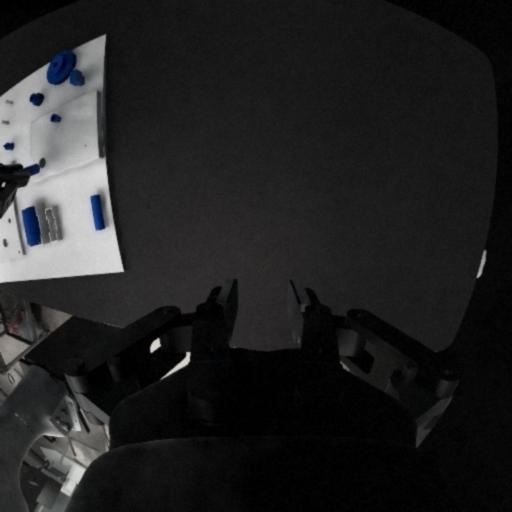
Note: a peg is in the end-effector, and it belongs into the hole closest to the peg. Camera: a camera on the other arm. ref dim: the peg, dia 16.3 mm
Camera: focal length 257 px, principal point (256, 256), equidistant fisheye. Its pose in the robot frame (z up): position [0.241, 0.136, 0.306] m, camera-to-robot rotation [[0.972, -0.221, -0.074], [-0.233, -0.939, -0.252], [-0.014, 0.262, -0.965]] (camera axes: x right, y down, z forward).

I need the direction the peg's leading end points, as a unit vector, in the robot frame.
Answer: [0.14, 0.23, -0.96]
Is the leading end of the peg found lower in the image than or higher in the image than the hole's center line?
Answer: Lower
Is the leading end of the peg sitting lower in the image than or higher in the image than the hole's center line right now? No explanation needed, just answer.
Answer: Lower
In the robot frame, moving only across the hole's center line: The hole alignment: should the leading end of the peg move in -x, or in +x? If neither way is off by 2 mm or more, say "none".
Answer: +x
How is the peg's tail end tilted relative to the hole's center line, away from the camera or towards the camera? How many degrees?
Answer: Hard to tell from this view: probably between 22 degrees towards and 13 degrees away. I'd look again from closer, or from another side.
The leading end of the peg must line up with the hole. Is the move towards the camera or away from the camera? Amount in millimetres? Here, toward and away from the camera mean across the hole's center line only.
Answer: Hard to tell from this view: probably between 8 mm towards and 3 mm away. I'd look again from closer, or from another side.
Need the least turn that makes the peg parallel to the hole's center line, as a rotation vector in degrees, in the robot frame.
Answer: [-13, 8, 0]
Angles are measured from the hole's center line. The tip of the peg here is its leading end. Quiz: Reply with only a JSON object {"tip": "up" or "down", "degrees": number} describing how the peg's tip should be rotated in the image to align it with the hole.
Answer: {"tip": "down", "degrees": 15}
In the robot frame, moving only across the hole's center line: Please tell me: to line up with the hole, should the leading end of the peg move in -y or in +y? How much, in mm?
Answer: +y, 7 mm
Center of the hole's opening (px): (42, 163)
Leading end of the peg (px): (37, 168)
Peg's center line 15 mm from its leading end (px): (30, 171)
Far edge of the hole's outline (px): (39, 163)
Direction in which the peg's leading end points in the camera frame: [0.09, -0.50, 0.86]
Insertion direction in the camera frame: [0.01, -0.26, 0.96]
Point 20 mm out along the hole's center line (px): (33, 162)
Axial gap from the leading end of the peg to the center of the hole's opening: 9 mm
